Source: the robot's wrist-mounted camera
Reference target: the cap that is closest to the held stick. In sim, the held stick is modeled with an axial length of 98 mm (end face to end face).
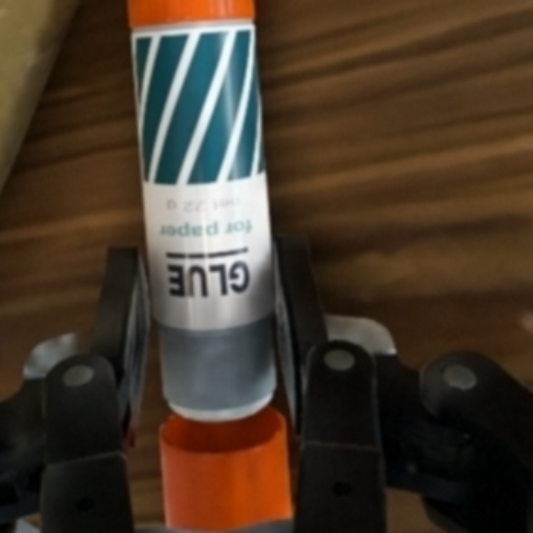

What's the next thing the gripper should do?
It's lined up and straight, so guide it straight in.
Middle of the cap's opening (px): (222, 425)
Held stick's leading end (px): (220, 401)
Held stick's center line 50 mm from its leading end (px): (202, 170)
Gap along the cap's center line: 5.1 mm
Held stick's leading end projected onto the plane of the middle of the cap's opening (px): (222, 425)
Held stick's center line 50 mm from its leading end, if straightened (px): (203, 170)
